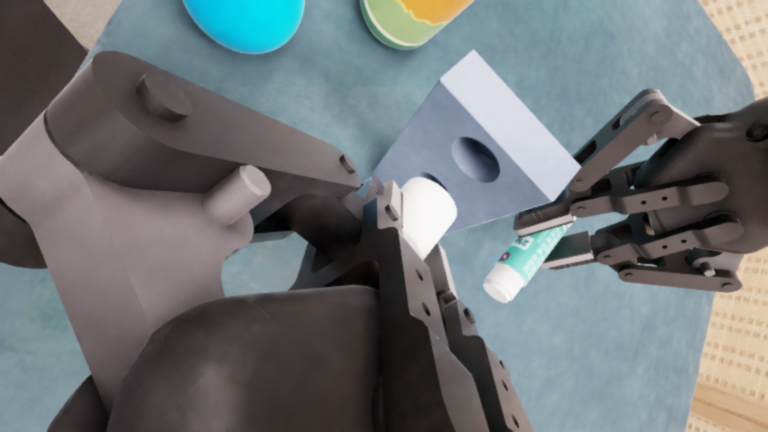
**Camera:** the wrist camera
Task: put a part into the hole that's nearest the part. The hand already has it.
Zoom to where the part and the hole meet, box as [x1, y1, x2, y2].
[360, 80, 540, 260]
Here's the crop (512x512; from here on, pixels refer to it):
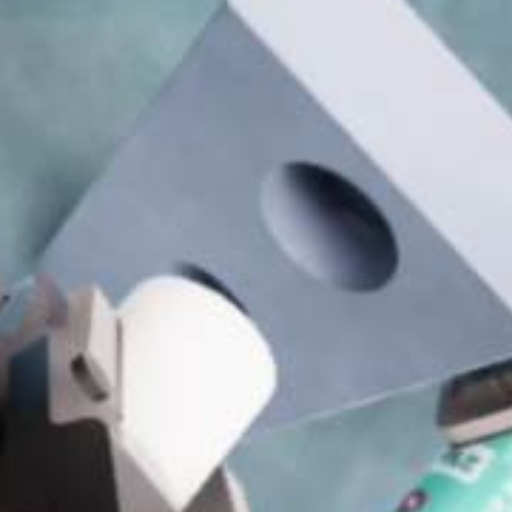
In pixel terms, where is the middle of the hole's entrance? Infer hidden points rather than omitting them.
(326, 229)
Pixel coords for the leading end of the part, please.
(200, 345)
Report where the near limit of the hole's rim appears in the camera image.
(363, 192)
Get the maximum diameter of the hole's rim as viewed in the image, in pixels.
163 px
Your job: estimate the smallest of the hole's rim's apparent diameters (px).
97 px
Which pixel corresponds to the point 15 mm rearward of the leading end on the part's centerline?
(141, 413)
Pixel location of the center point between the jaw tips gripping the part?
(105, 438)
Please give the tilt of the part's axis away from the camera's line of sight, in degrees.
55°
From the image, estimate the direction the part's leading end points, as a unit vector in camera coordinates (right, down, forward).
[0.60, -0.65, 0.46]
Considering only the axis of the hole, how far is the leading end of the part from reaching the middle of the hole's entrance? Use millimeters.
31.9 mm
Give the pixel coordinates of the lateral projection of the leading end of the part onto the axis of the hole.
(199, 360)
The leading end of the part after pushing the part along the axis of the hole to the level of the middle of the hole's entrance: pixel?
(329, 211)
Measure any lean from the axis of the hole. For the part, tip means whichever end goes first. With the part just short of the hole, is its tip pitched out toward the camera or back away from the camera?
Back away from the camera
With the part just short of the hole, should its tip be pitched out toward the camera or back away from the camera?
Out toward the camera
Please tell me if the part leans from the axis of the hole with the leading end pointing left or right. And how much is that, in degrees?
Left, 3°
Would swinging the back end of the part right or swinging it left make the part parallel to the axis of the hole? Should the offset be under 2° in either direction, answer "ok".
Left
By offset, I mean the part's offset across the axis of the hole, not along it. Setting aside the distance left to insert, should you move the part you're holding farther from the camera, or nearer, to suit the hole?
Farther
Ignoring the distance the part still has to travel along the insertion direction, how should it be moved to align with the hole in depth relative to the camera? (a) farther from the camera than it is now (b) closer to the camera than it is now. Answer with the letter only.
a
